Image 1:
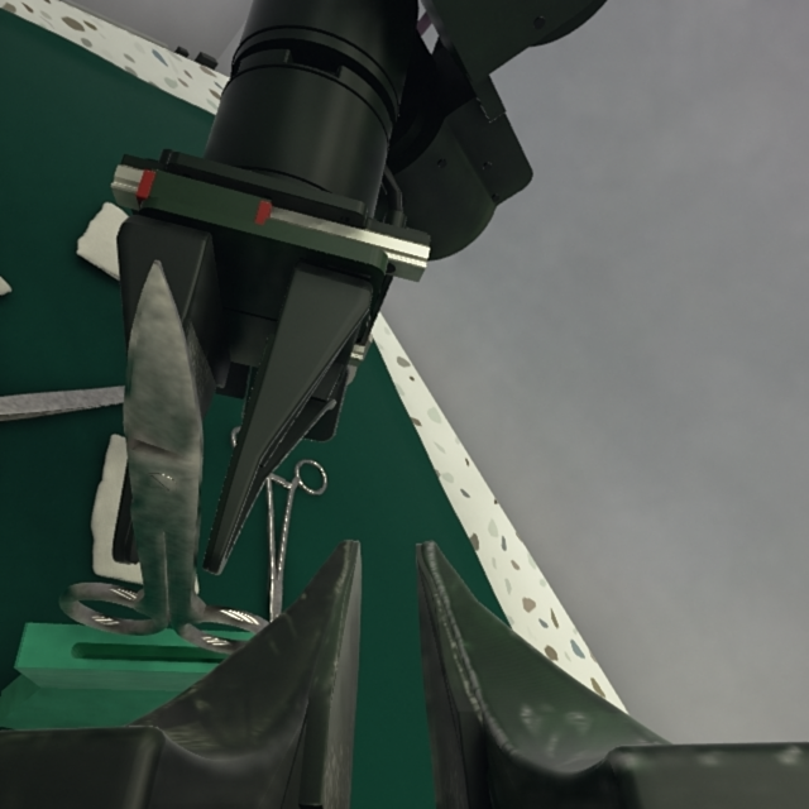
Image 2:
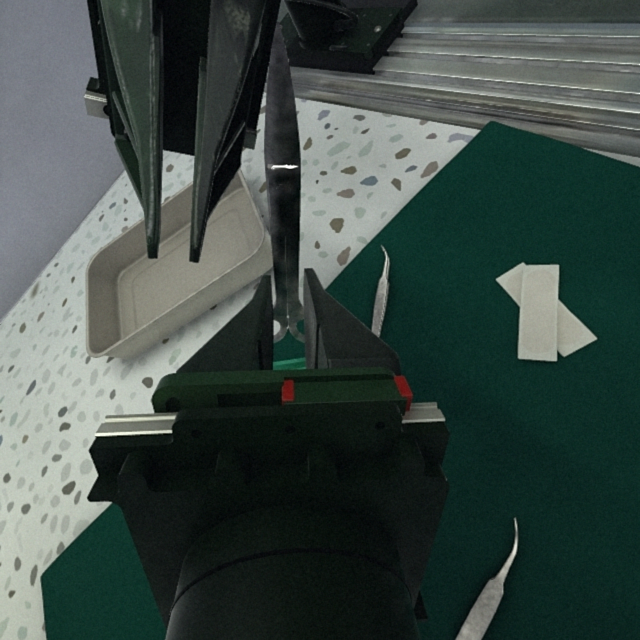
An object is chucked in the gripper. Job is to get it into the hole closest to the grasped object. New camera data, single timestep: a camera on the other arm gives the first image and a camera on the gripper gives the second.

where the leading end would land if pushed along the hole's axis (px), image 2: (290, 367)
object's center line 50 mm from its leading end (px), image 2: (286, 275)
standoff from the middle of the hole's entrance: 0.0205 m
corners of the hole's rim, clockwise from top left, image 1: (73, 642), (268, 649), (266, 665), (69, 658)
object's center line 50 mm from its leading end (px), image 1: (169, 567)

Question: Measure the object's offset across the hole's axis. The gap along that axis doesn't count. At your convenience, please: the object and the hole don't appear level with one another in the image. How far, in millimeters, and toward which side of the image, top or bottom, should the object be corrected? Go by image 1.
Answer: Toward the bottom, 0.6 mm

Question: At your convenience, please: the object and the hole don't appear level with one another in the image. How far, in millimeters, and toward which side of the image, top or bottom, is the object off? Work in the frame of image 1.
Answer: Toward the top, 0.6 mm
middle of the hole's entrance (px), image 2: (290, 366)
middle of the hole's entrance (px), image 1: (172, 653)
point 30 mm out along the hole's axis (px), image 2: (288, 330)
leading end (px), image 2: (289, 343)
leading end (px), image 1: (171, 637)
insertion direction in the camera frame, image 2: [-0.02, 0.73, 0.69]
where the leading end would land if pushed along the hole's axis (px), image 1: (173, 651)
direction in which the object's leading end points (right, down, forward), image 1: [-0.26, 0.57, 0.78]

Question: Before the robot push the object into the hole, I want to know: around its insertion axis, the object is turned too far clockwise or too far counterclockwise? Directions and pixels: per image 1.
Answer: Too far clockwise

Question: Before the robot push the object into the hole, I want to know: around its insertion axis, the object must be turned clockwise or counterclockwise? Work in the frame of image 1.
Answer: Counterclockwise

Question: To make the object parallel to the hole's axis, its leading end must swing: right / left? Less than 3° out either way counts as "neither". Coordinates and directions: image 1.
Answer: neither
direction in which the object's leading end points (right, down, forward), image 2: [-0.04, 0.66, 0.75]

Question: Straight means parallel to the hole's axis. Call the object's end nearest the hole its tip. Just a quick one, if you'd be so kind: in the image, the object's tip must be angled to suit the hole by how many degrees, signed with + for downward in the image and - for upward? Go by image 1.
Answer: -6°

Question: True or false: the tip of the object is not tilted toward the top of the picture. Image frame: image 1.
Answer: True

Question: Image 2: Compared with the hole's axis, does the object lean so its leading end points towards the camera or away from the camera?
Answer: away

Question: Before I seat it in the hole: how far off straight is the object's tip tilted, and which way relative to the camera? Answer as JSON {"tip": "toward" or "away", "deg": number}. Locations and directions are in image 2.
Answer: {"tip": "away", "deg": 6}
